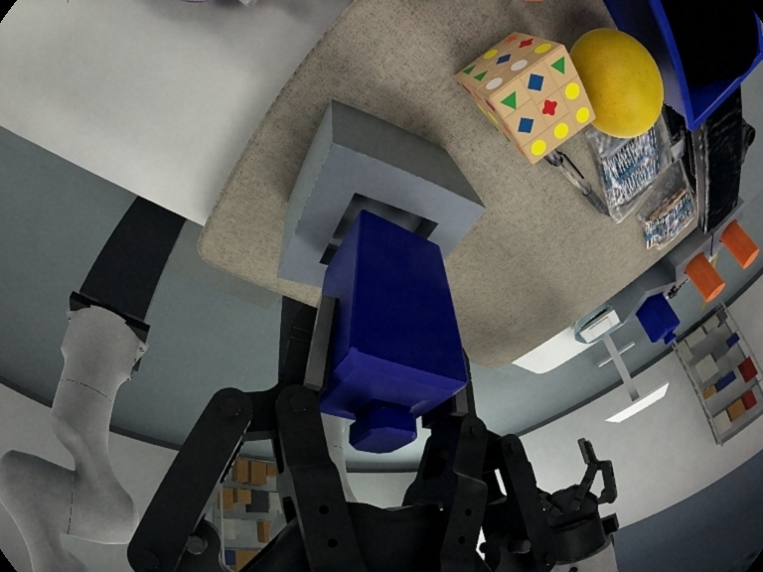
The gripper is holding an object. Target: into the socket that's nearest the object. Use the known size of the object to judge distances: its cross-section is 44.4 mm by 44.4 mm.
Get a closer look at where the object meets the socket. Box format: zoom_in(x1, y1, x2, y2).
zoom_in(200, 80, 610, 490)
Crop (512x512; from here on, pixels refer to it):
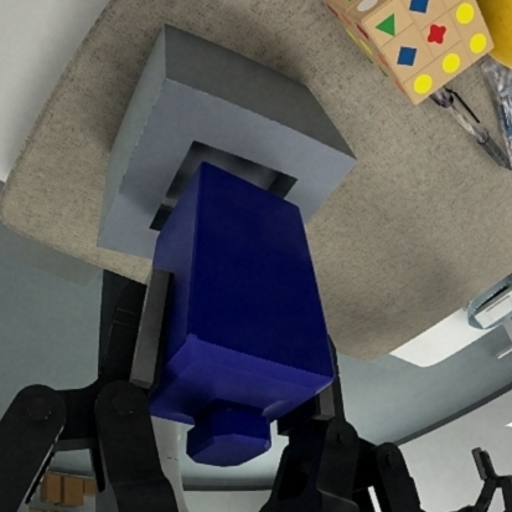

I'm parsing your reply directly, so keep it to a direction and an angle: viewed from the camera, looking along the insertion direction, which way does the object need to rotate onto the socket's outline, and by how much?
counterclockwise 2°

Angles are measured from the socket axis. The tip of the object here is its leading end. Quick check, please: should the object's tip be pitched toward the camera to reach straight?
Yes

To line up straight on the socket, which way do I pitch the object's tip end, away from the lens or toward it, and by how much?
Toward the lens, 6°

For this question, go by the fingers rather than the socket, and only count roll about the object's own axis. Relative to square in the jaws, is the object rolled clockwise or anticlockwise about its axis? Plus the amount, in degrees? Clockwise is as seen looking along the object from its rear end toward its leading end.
Clockwise, 6 deg

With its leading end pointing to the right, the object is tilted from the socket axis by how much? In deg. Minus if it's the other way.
7

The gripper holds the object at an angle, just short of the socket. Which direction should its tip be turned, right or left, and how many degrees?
Left, 7 degrees

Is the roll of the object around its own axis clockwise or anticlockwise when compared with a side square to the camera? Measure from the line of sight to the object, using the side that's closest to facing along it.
Clockwise

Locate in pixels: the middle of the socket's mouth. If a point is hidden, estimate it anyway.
(221, 203)

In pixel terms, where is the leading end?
(225, 222)

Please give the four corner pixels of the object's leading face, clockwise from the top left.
(202, 158), (300, 206), (244, 273), (155, 238)

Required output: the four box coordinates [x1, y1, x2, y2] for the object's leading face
[155, 158, 300, 273]

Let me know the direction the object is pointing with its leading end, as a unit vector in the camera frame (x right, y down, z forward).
[-0.01, -0.69, 0.73]

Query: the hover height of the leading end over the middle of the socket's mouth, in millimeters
11.8 mm

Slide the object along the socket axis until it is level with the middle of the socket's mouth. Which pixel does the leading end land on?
(222, 204)

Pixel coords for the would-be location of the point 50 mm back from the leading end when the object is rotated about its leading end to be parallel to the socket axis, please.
(246, 326)

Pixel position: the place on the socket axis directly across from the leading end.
(225, 222)
